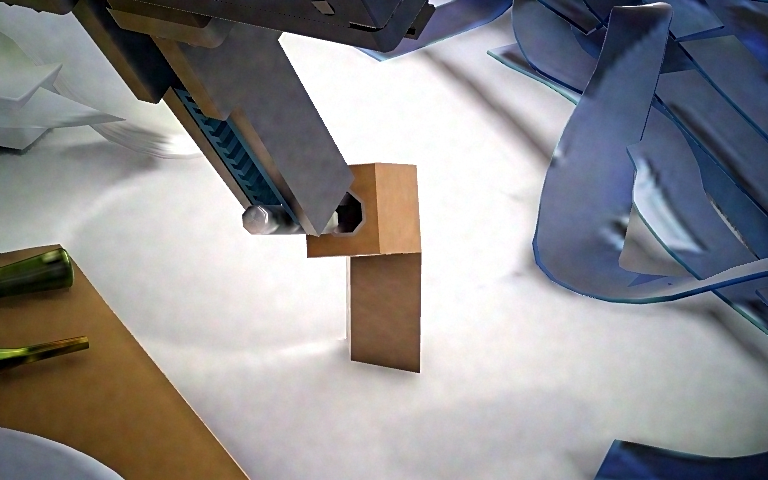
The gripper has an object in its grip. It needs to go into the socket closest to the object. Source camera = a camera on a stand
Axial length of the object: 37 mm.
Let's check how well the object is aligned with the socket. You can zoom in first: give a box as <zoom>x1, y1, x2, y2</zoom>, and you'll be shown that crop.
<zoom>250, 140, 400, 290</zoom>
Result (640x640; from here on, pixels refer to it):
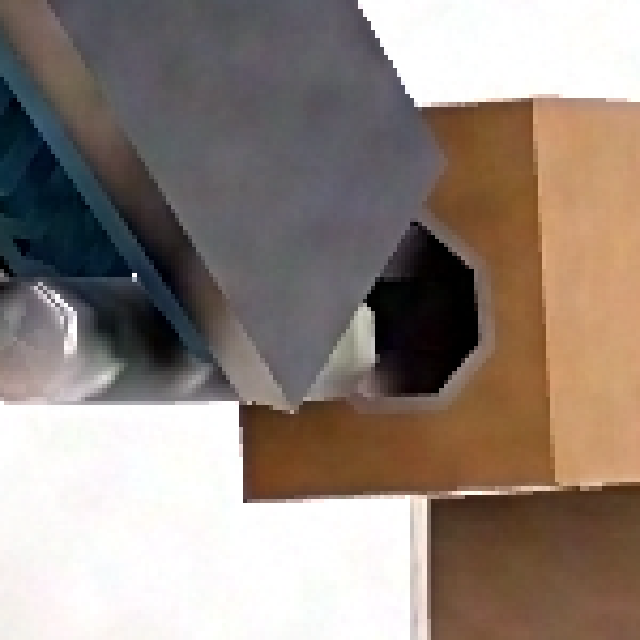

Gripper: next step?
Shift the object 1.7 mm toward the top of the picture and 2.7 mm to the near side. Then push it straight in.

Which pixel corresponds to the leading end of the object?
(328, 340)

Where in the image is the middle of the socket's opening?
(393, 309)

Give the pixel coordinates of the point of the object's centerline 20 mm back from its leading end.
(166, 340)

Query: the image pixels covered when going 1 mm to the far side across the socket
16.5

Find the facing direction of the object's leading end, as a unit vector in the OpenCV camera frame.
[0.40, -0.01, 0.91]

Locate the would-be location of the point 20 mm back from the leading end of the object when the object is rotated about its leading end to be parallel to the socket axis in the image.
(172, 341)

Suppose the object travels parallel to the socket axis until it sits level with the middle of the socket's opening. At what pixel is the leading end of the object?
(348, 340)
